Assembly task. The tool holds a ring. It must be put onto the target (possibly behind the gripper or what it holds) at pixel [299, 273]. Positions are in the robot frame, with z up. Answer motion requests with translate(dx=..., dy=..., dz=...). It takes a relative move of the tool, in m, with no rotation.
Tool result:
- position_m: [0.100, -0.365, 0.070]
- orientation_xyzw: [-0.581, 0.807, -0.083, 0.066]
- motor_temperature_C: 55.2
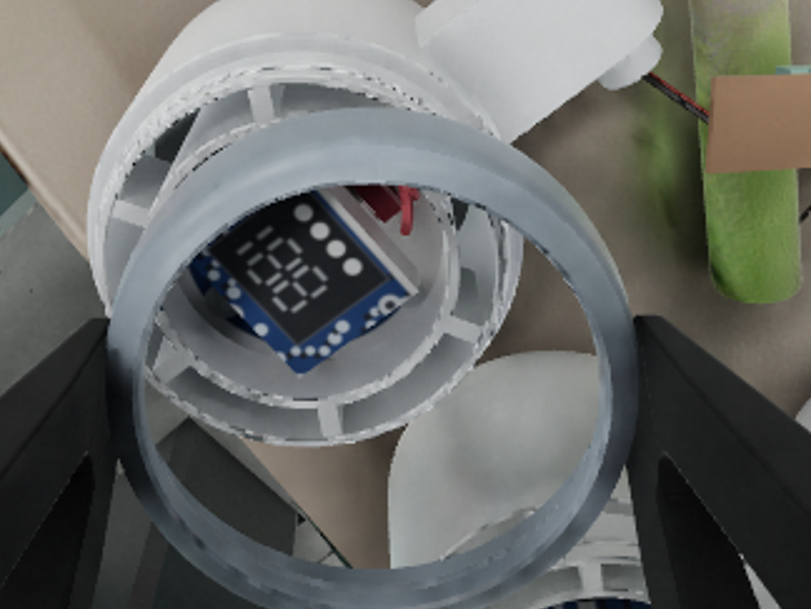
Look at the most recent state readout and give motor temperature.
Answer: 55.2 C
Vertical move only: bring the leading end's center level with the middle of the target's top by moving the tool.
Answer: translate(dx=0.000, dy=0.000, dz=-0.010)
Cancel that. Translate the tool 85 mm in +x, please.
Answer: translate(dx=0.085, dy=0.000, dz=0.000)
